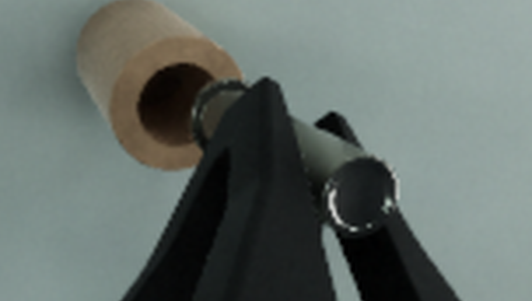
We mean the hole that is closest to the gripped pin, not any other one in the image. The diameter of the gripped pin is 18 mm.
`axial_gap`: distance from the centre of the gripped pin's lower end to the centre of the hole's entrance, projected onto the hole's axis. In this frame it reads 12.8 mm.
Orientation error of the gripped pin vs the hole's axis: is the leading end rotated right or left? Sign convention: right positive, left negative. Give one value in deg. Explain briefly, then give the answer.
Leading end at (226, 117)
50 mm back along its center line: (325, 175)
If it were straight, that would be at (323, 211)
The difference has a component of 1.5 px right
At about 5.66 px/mm, that's 1.5 / 5.66 = 0.3 mm
Its back end leans asin(0.3 / 50) = 0° that way
Answer: 0
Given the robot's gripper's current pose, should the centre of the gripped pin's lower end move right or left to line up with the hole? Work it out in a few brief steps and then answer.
Leading end at (226, 117), hole at (180, 105)
Gap along the axis ≈ 12.8 mm
Pushed straight in, it lands at (209, 100)
Its miss has a component of 28.5 px right
Scale that way ≈ 4.18 px/mm
Offset = 28.5 / 4.18 = 6.8 mm
Answer: left
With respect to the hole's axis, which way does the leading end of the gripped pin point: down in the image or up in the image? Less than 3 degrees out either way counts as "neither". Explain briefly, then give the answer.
Leading end at (226, 117)
50 mm back along its center line: (325, 175)
If it were straight, that would be at (323, 211)
The difference has a component of 34.5 px up in the image
At about 5.62 px/mm, that's 34.5 / 5.62 = 6.1 mm
Its back end leans asin(6.1 / 50) = 7° that way, so its leading end points down in the image
Answer: down
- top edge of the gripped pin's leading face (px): (223, 77)
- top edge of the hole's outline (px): (179, 63)
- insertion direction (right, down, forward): [-0.37, -0.30, 0.88]
